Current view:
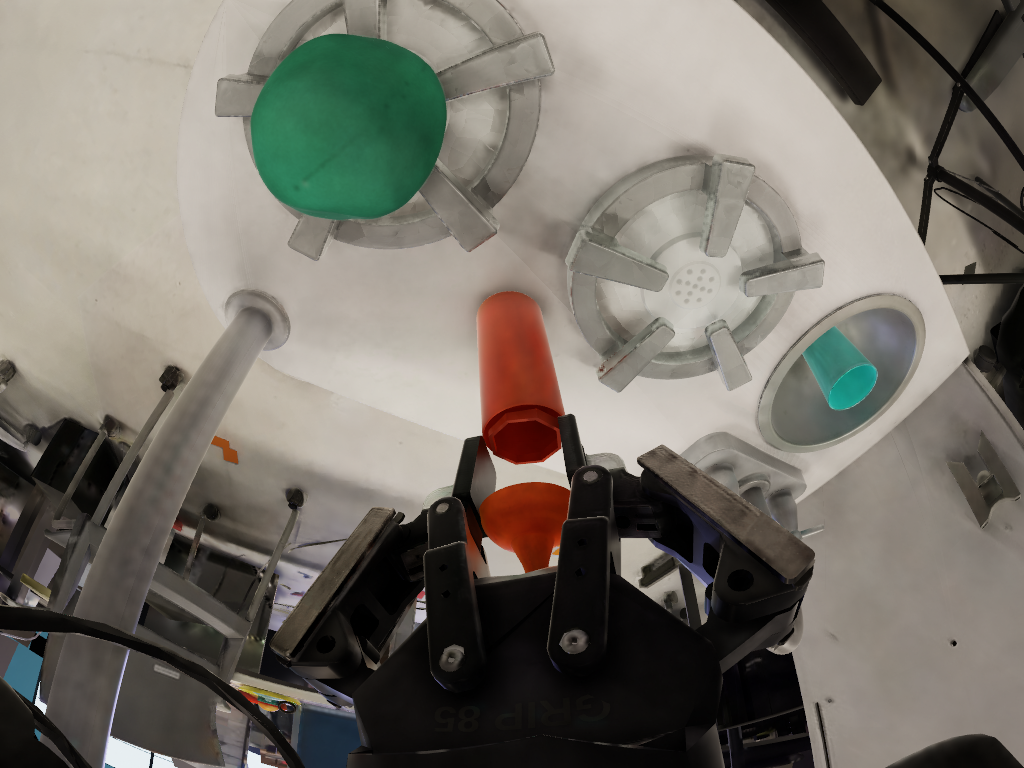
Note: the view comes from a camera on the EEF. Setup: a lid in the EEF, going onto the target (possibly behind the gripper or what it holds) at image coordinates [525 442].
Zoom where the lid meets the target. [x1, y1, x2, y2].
[430, 350, 680, 600]
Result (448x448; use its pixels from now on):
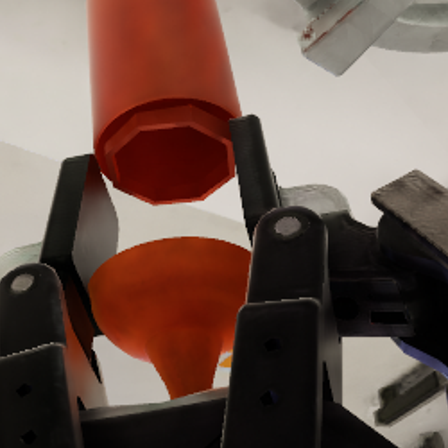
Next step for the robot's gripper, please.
Swing the lid's tail end 2.9 degrees further from the camera, pivoting on its leading end. Then slide it straight on.
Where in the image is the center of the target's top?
[171, 166]
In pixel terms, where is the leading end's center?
[177, 288]
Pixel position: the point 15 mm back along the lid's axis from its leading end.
[182, 355]
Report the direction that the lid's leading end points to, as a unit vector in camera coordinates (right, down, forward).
[-0.04, -0.64, 0.77]
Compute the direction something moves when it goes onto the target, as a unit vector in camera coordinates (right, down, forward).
[-0.01, -0.68, 0.73]
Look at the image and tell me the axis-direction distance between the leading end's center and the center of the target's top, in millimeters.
30.6
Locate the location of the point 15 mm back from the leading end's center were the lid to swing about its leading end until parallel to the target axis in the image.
[180, 357]
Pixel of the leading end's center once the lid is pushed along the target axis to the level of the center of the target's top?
[172, 168]
